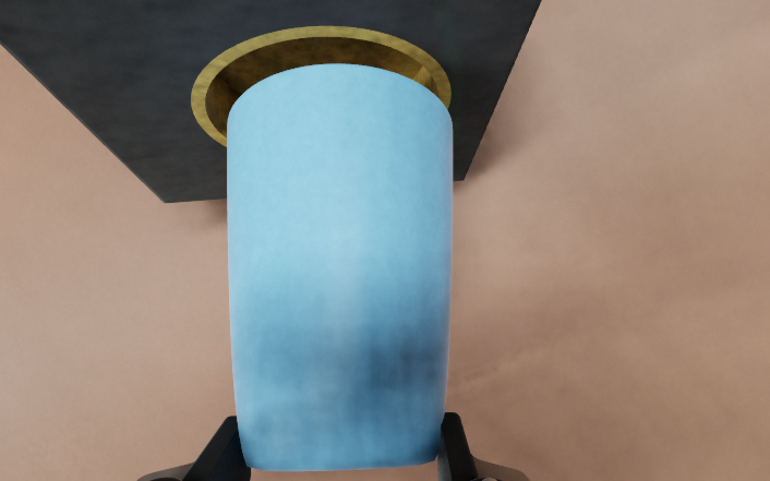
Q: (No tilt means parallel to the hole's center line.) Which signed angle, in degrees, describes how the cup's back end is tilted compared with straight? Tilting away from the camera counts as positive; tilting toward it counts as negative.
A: -5°
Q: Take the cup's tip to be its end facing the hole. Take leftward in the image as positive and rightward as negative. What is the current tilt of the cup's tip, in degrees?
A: -4°
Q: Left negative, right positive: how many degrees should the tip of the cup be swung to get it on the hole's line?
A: -4°
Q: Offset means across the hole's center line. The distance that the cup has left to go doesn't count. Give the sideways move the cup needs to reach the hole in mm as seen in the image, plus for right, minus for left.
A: -5.4 mm
